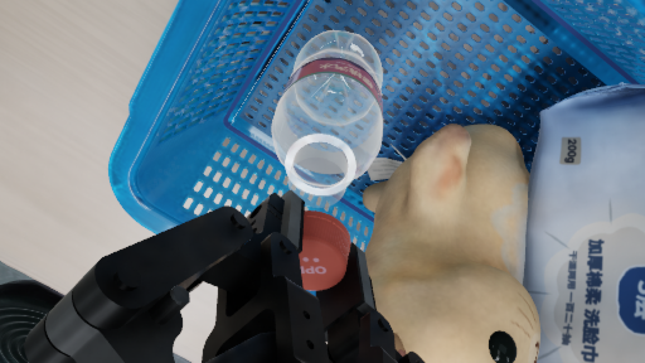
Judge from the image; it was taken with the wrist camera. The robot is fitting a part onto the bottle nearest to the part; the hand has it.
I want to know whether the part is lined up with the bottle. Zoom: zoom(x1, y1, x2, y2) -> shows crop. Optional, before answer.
zoom(190, 100, 420, 330)
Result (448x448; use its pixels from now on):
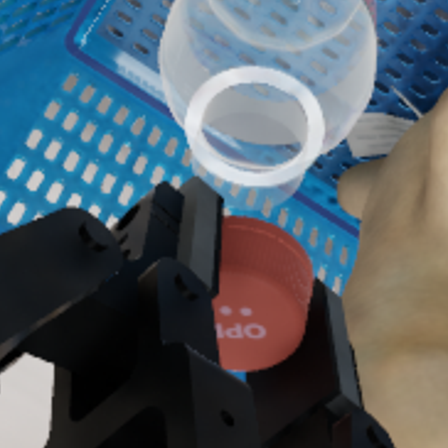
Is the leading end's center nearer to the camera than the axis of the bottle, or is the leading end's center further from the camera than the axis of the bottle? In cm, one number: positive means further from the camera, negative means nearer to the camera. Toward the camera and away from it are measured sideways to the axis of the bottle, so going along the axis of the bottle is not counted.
1.16
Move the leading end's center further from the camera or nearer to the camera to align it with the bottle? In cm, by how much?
1.16 cm nearer
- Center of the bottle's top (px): (254, 130)
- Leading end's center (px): (242, 270)
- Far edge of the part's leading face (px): (233, 320)
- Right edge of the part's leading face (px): (312, 285)
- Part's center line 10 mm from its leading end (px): (234, 305)
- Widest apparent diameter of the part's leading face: 143 px
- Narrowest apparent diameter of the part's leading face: 105 px
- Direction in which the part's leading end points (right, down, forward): [0.14, -0.58, 0.80]
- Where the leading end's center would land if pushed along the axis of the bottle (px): (258, 174)
